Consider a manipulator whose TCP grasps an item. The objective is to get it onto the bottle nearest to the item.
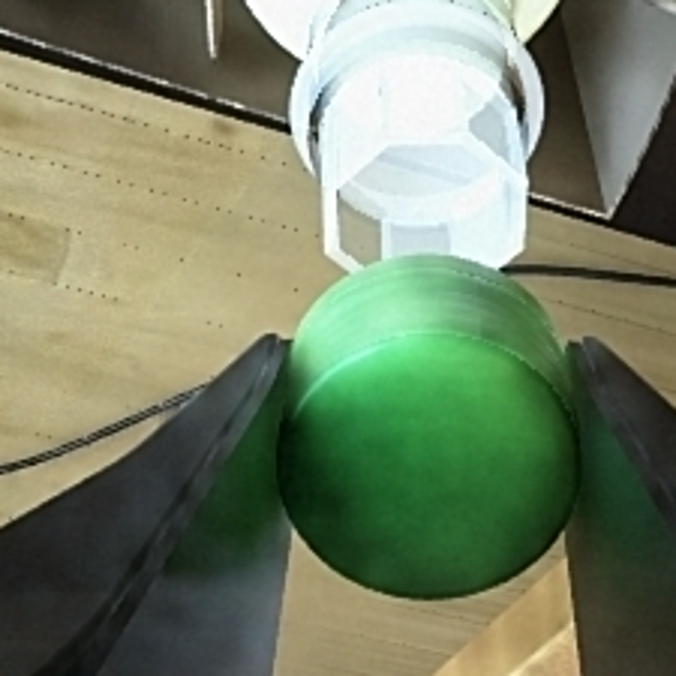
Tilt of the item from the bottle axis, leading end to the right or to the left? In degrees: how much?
1° right
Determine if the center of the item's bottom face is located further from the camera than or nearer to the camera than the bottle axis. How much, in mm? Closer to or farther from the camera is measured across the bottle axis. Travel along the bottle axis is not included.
7.9 mm further
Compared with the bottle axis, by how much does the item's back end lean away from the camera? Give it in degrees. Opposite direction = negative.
-17
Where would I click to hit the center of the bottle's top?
[423, 217]
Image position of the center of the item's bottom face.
[426, 385]
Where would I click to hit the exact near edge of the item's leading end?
[418, 253]
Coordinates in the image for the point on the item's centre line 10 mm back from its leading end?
[428, 436]
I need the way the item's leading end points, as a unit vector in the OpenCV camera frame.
[0.02, -0.39, 0.92]
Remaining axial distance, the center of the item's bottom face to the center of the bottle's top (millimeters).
14.9 mm
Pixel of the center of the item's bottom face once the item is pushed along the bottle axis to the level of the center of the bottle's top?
[420, 283]
